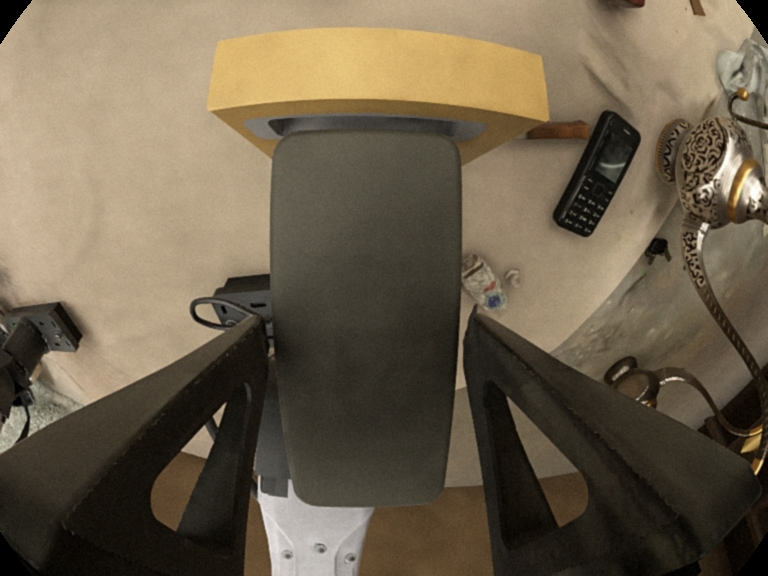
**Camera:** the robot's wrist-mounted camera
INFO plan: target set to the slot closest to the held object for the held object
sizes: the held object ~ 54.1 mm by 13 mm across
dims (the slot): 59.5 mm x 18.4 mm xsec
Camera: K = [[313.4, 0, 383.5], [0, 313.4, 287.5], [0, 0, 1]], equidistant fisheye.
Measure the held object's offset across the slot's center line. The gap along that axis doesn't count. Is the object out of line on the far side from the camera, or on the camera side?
On the camera side, 5 mm.
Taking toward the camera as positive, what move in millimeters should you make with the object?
-5 mm
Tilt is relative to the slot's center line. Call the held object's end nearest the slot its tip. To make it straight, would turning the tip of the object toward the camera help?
Yes
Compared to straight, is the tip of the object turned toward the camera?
No
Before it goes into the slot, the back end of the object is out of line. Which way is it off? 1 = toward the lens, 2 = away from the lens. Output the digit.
1
